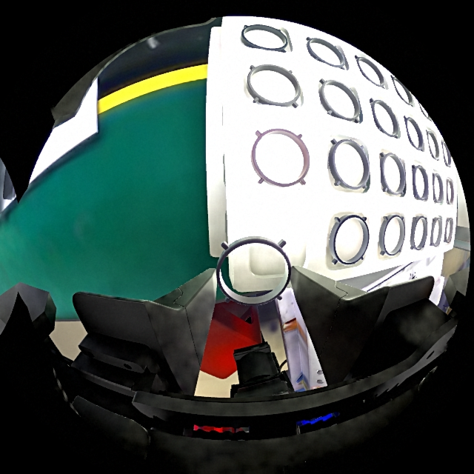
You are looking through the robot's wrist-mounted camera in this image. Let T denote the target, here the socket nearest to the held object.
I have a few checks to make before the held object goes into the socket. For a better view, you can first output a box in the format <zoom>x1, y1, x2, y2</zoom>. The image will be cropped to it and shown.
<zoom>150, 190, 370, 410</zoom>
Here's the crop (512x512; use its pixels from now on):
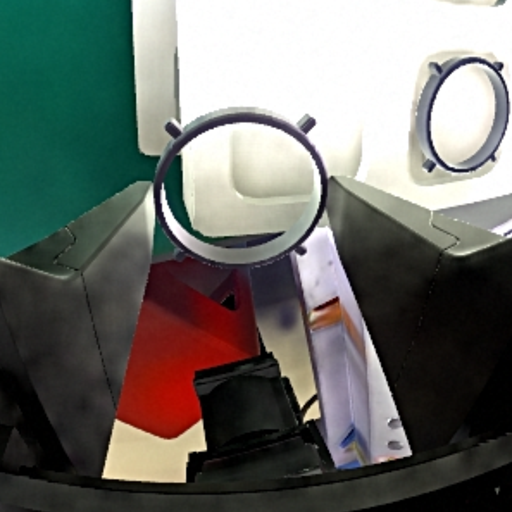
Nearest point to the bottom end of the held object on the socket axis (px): [330, 143]
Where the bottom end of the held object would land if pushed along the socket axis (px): [227, 163]
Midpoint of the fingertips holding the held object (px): [236, 199]
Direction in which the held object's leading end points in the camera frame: [0.00, -0.28, 0.96]
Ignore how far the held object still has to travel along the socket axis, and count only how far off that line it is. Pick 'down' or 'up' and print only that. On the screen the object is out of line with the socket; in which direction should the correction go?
up
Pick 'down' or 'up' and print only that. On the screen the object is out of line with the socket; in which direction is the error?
down
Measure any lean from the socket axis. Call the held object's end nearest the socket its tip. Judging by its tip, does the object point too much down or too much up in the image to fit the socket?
up
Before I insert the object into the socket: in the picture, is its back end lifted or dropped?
Dropped
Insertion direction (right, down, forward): [-0.11, -0.17, 0.98]
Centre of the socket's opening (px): [304, 127]
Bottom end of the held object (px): [240, 186]
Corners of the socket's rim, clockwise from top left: [227, 47], [375, 47], [366, 195], [227, 208]
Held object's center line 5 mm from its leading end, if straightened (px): [243, 192]
